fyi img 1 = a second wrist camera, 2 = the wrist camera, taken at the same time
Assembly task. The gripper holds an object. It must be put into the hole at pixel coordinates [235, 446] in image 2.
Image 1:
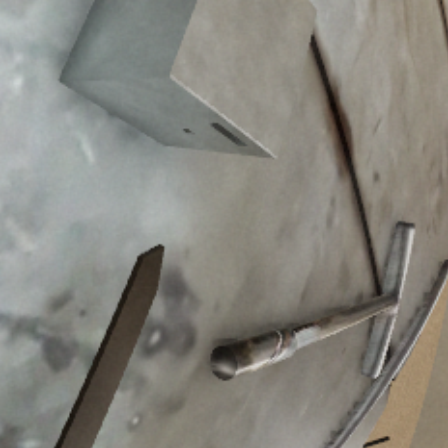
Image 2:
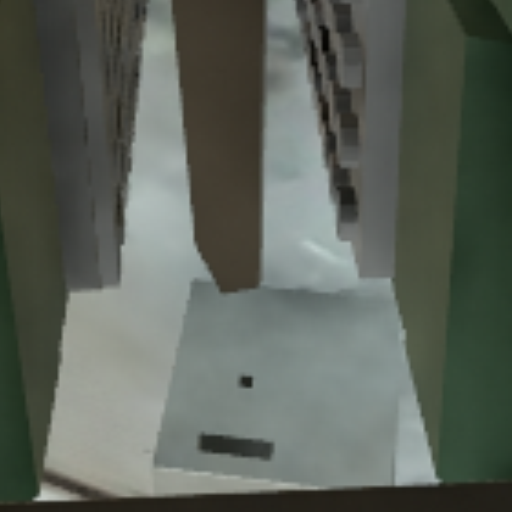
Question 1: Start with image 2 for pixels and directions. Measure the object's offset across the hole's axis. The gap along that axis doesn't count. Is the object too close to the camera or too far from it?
Too far
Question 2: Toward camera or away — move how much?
10.0 mm toward the camera.
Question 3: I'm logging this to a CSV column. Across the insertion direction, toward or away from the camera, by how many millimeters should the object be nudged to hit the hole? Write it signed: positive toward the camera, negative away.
10.0
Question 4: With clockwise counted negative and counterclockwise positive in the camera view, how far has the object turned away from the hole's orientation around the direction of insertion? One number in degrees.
-11°
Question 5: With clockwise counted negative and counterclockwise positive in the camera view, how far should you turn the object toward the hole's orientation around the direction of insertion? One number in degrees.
+11°
